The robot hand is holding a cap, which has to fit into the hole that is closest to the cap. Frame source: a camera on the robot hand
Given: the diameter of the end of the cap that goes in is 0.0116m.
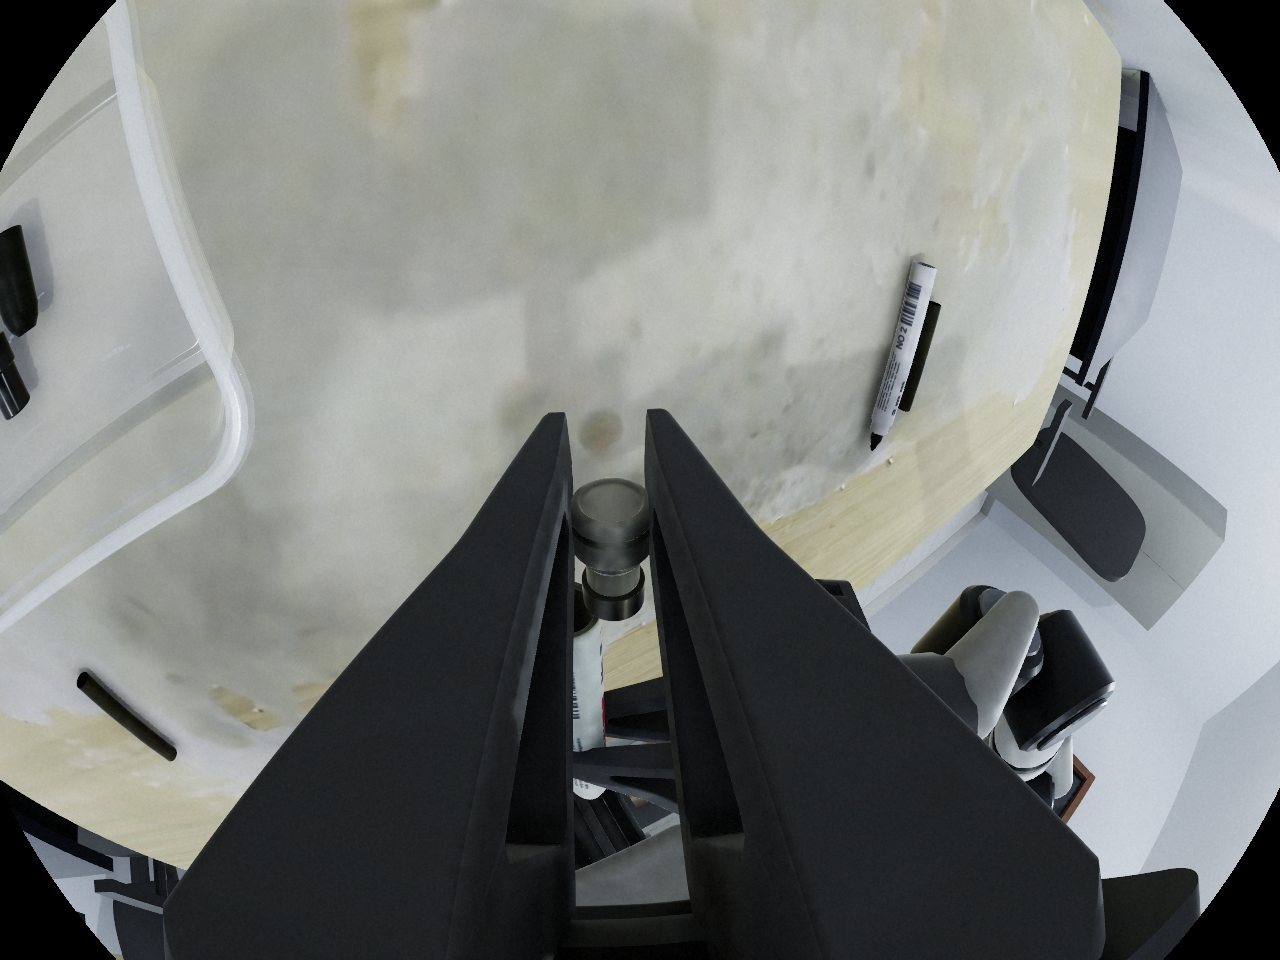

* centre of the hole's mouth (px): (564, 608)
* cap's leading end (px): (613, 598)
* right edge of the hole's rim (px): (595, 607)
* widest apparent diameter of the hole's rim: 62 px
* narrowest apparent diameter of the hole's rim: 49 px
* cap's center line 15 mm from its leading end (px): (612, 543)
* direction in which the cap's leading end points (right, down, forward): [-0.02, 0.79, 0.61]
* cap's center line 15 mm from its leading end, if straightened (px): (614, 543)
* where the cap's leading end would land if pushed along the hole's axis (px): (613, 607)
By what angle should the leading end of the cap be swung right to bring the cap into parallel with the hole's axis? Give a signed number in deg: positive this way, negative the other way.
-1
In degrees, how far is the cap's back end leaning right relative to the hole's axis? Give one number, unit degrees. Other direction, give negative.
-1
